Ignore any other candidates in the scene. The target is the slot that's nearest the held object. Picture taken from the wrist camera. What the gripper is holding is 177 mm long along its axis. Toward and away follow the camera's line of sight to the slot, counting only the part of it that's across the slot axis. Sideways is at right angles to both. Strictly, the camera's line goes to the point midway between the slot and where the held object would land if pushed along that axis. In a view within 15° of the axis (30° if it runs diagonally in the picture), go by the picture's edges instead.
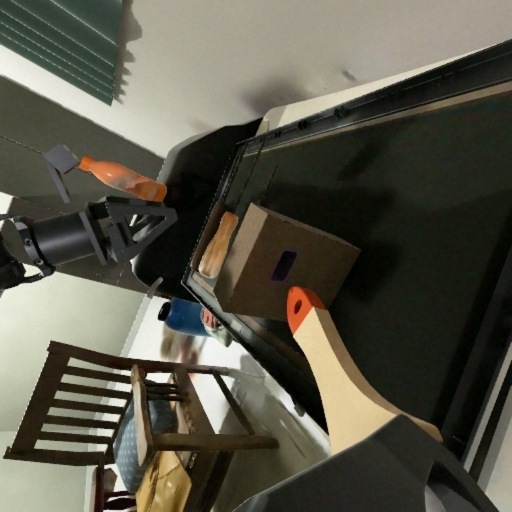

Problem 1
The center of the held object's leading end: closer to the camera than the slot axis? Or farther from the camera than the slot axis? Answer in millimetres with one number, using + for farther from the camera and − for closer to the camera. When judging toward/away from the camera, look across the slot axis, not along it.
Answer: 4.6
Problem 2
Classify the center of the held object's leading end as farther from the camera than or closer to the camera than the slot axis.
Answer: Farther
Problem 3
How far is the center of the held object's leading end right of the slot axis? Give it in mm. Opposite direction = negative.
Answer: -6.0
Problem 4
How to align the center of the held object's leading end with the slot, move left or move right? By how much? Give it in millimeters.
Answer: Right, 6.0 mm
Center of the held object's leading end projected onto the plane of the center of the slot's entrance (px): [281, 276]
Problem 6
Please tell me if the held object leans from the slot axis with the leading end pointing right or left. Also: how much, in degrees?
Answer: Right, 11°
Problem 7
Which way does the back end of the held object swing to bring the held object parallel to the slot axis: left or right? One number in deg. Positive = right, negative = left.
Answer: 11
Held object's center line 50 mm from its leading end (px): [319, 343]
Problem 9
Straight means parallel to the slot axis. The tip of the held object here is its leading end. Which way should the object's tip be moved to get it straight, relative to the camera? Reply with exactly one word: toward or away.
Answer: toward
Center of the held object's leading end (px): [294, 290]
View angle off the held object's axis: 34°
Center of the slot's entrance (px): [284, 266]
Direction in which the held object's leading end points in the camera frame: [-0.11, -0.41, 0.91]
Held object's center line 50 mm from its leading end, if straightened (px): [344, 342]
